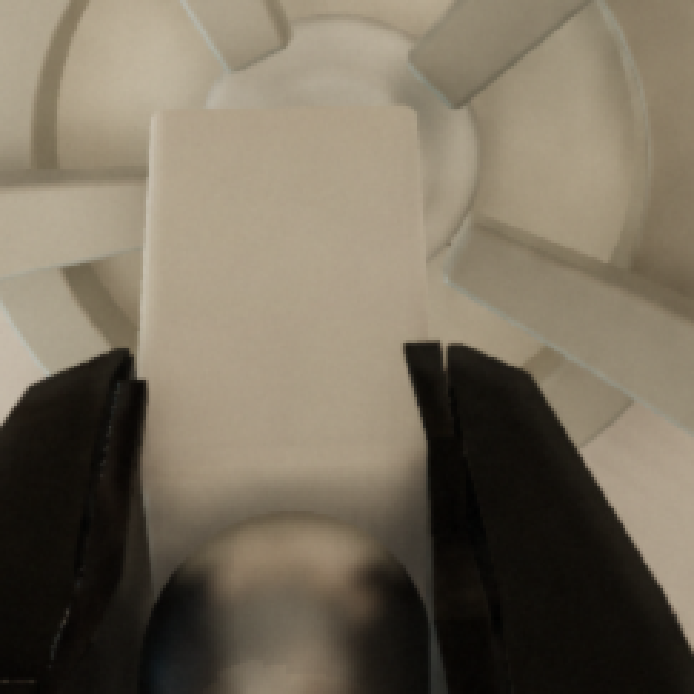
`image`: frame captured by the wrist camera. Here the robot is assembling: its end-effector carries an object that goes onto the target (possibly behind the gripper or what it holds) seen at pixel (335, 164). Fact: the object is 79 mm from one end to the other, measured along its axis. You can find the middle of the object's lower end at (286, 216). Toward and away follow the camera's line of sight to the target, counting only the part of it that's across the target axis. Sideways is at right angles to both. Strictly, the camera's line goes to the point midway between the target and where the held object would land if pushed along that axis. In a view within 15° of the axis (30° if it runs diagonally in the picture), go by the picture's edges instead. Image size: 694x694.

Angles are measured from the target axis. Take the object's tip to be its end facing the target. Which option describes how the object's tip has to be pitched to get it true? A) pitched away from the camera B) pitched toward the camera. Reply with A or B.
A

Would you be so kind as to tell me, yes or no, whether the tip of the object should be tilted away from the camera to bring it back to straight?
Yes

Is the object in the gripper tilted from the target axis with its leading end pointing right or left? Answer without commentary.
Left

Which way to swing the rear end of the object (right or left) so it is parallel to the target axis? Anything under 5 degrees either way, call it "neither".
Left

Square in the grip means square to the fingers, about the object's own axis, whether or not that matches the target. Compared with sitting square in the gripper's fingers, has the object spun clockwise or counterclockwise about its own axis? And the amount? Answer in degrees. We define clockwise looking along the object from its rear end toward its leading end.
Clockwise, 1 degree
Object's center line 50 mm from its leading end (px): (287, 499)
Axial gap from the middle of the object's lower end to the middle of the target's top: 2.63 cm
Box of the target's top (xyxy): [234, 62, 439, 263]

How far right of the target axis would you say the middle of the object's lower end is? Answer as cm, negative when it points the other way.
-0.41
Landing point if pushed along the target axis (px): (310, 161)
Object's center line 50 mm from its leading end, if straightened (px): (210, 397)
